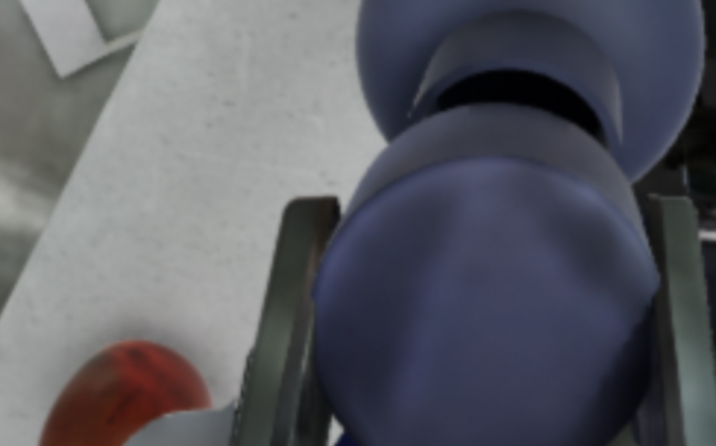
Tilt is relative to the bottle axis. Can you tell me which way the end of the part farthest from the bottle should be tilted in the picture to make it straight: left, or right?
Left
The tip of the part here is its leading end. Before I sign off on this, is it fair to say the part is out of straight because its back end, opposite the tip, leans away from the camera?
No
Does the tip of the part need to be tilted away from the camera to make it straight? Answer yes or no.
no
